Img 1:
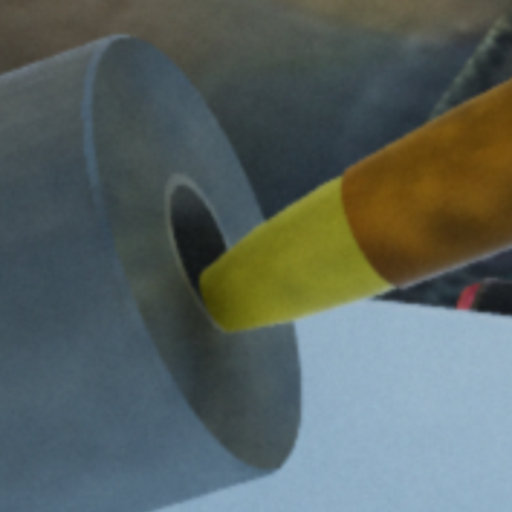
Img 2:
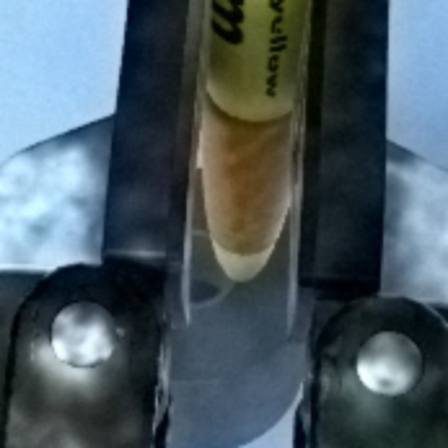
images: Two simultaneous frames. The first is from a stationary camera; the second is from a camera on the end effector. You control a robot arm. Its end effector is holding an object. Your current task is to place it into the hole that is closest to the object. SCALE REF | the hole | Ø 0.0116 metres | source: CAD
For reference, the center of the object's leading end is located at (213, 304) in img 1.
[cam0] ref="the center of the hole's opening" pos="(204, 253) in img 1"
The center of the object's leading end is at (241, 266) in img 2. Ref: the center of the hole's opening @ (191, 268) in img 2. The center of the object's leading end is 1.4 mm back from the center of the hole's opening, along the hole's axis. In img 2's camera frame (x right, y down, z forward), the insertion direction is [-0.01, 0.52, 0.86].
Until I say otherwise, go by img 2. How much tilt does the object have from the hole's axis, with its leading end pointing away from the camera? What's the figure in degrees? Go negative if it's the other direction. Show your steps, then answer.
Leading end at (241, 266)
50 mm back along its center line: (254, 79)
If it were straight, that would be at (251, 30)
The difference has a component of 46.1 px closer to the camera
At about 6.83 px/mm, that's 46.1 / 6.83 = 6.7 mm
Its back end leans asin(6.7 / 50) = 8° that way, so its leading end points farther from the camera
Final answer: 8
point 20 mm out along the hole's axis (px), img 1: (434, 175)
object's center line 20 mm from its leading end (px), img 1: (434, 200)
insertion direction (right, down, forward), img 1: [-0.94, 0.29, 0.20]
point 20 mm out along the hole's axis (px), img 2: (189, 189)
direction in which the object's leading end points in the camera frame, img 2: [-0.02, 0.40, 0.92]
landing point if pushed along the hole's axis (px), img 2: (241, 271)
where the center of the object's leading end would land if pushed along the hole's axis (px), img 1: (197, 309)
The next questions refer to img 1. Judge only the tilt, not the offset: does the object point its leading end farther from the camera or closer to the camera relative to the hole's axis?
farther
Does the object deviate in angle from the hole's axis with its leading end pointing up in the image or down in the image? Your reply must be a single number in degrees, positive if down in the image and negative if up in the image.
6
